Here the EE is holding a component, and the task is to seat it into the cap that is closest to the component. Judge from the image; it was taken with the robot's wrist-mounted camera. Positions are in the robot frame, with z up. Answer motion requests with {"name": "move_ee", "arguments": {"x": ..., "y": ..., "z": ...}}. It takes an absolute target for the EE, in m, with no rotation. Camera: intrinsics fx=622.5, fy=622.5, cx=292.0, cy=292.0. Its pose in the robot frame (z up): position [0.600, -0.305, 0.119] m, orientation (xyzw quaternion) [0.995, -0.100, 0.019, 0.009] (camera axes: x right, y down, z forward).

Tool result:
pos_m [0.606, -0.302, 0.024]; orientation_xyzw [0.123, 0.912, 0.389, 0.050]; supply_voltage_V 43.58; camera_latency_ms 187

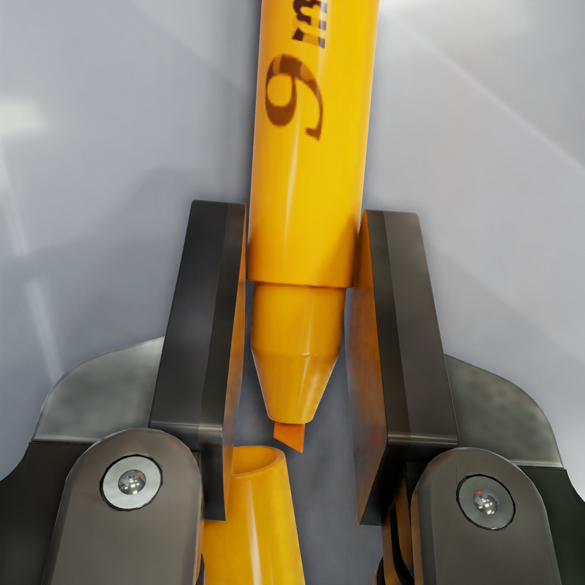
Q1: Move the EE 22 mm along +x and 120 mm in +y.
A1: {"name": "move_ee", "arguments": {"x": 0.628, "y": -0.182, "z": 0.024}}

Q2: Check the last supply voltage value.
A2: 43.58 V

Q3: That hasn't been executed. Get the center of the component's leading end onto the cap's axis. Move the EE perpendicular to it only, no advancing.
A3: {"name": "move_ee", "arguments": {"x": 0.597, "y": -0.301, "z": 0.021}}
